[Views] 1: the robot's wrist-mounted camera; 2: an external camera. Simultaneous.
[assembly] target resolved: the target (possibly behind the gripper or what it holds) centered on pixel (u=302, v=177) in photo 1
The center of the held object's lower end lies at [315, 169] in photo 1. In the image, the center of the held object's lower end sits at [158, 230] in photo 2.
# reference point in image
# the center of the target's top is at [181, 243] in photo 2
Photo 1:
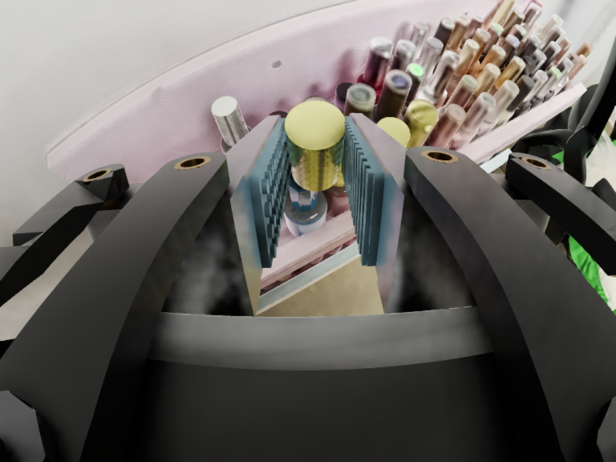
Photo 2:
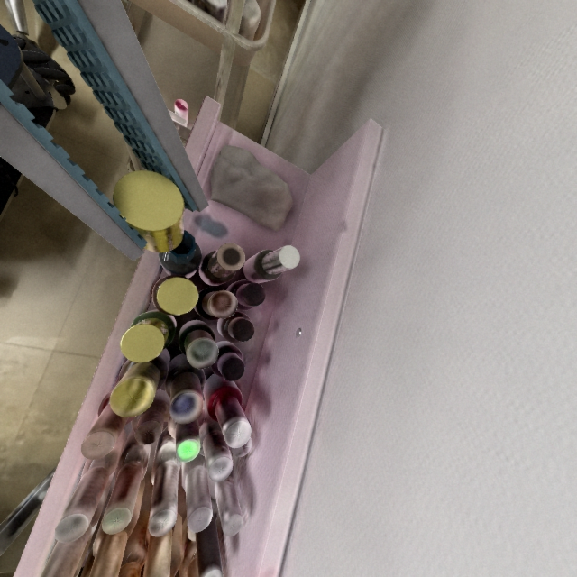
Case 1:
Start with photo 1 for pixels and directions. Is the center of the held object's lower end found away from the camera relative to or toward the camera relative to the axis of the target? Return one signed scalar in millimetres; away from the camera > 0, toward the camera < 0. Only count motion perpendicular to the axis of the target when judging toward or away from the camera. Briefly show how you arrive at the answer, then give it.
Photo 1: bottom at [315, 169], target at [302, 177]
Photo 2: bottom at [158, 230], target at [181, 243]
Let g be the gap along the axis, d the offset away from photo 1's camera, and s the offset to the right in photo 1
s ≈ 6.5 mm
In photo 1 it looks 3.0 mm out along the axis: 0.42 g + 0.9 d - 0.05 s = 3.0
In photo 2 it looks 5.1 mm out along the axis: 0.22 g - 0.69 d - 0.69 s = 5.1
Solving: g = 22.4 mm, d = -6.8 mm
Final answer: -6.8

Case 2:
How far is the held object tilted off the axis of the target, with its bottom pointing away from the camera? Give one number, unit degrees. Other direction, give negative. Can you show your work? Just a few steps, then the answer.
If it were straight, the held object would be seen about 27° from end-on
It's seen about 26° from end-on
Its back end leans 27 - 26 = 1° toward the camera, so its bottom points away from the camera
Final answer: 1

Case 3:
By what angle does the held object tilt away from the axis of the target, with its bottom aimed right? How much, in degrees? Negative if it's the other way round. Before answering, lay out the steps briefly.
Bottom at [315, 169]
30 mm back along its center line: [315, 131]
If it were straight, that would be at [316, 130]
The difference has a component of 1.2 px left
At about 2.93 px/mm, that's 1.2 / 2.93 = 0.4 mm
Its back end leans asin(0.4 / 30) = 1° that way, so its bottom points right
Final answer: 1
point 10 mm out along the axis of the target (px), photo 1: [301, 168]
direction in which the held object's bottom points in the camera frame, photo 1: [0.03, 0.25, 0.97]
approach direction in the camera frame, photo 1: [0.02, 0.26, 0.97]
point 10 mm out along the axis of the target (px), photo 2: [181, 239]
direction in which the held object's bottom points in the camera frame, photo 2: [-0.42, 0.06, 0.91]
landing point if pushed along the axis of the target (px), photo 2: [162, 241]
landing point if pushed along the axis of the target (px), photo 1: [315, 189]
